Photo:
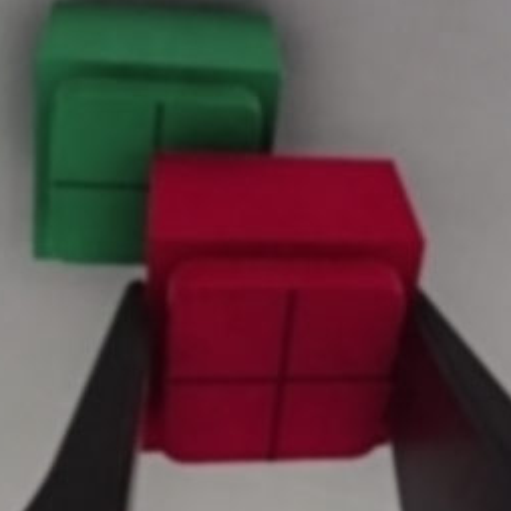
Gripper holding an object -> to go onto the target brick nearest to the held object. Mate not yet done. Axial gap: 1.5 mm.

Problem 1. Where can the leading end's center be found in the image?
(265, 254)

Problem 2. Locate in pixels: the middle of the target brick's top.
(153, 187)

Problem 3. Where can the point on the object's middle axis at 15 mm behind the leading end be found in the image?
(274, 327)

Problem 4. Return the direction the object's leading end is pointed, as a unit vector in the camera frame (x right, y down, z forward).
[-0.15, -0.40, 0.90]

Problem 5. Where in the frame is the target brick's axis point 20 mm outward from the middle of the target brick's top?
(149, 285)

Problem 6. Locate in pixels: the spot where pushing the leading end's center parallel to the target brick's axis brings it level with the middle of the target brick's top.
(264, 248)

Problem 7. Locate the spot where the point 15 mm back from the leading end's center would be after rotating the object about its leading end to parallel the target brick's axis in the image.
(275, 329)

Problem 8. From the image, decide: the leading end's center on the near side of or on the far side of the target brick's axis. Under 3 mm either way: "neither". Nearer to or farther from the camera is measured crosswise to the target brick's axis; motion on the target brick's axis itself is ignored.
far side

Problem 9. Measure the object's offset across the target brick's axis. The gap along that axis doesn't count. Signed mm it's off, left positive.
-14.5 mm

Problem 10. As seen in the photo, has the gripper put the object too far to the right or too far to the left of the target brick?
It has put it too far to the right.

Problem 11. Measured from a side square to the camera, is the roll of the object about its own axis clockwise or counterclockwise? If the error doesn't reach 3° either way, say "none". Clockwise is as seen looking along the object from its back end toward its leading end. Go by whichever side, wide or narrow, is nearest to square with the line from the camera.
clockwise

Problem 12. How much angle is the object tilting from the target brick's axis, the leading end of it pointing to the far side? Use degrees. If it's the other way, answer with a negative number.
+1

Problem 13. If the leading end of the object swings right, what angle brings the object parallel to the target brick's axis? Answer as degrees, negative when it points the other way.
0
